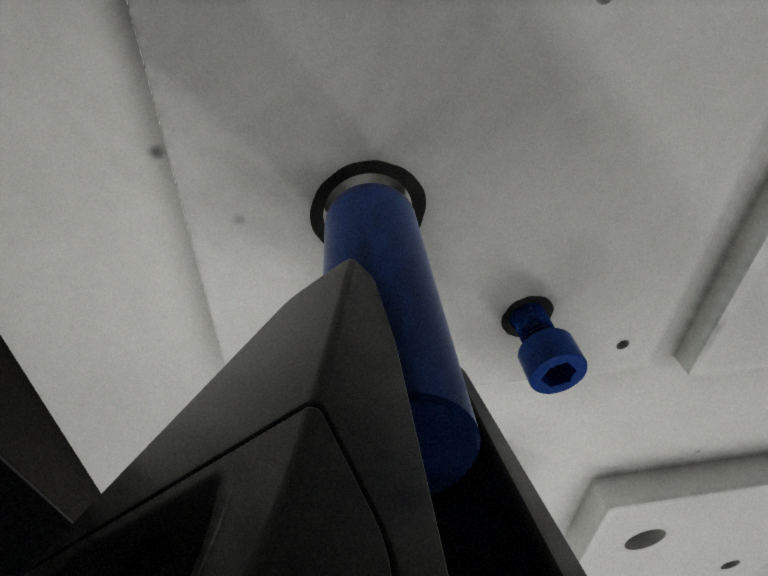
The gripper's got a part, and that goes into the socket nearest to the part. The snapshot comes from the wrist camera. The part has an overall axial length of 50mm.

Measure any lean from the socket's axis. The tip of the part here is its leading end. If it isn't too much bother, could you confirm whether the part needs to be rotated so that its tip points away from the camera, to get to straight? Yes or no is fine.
No

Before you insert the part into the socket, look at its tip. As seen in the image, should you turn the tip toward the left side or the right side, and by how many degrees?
The left side, 3 degrees

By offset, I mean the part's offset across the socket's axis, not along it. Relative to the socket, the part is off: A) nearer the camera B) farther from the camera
A

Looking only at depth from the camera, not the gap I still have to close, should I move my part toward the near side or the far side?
Toward the far side.

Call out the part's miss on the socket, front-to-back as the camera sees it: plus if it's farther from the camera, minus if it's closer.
-3 mm
